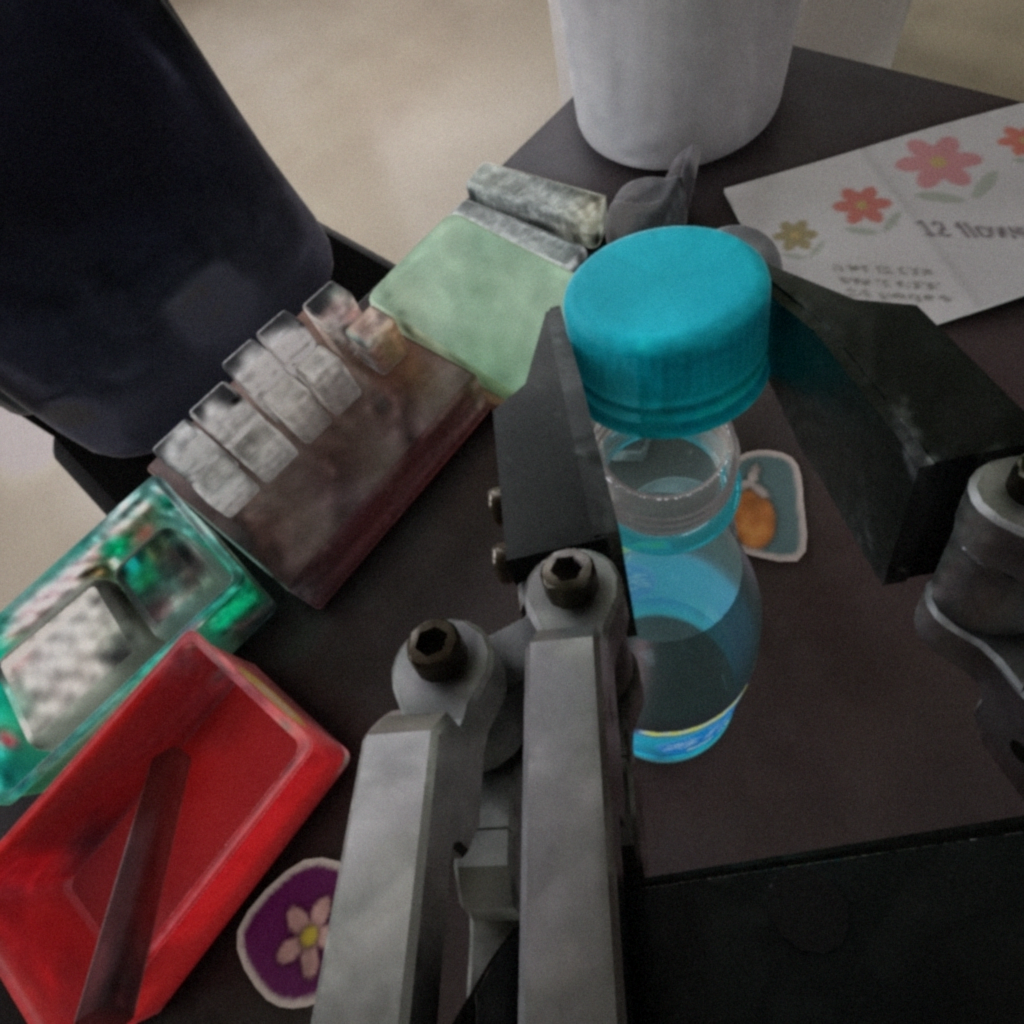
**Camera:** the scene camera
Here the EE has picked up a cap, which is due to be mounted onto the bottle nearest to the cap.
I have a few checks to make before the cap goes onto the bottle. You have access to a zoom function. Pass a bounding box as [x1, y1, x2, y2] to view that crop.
[450, 210, 860, 620]
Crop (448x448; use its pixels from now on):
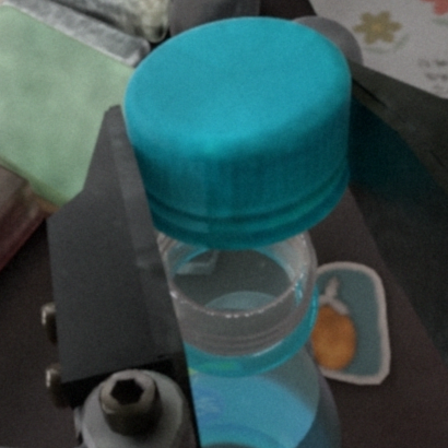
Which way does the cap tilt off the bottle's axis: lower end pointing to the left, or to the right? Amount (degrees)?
3° right
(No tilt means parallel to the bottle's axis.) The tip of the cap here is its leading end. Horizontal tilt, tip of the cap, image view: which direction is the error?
Right
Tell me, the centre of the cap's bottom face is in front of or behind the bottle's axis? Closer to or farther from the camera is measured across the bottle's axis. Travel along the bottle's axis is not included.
Behind
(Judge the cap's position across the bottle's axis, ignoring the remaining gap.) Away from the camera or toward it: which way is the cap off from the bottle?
away
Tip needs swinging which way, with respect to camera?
Away from the camera.
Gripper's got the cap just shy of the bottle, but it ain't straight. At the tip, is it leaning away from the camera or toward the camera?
Toward
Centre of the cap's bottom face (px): [236, 173]
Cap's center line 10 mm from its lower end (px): [234, 119]
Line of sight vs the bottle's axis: 31°
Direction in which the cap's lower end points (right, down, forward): [0.22, 0.59, 0.78]
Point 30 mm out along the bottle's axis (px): [236, 121]
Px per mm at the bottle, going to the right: 6.5
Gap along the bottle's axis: 7.9 mm
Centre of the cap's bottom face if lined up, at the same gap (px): [232, 224]
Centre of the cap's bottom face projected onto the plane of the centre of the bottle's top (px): [235, 203]
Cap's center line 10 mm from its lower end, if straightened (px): [238, 129]
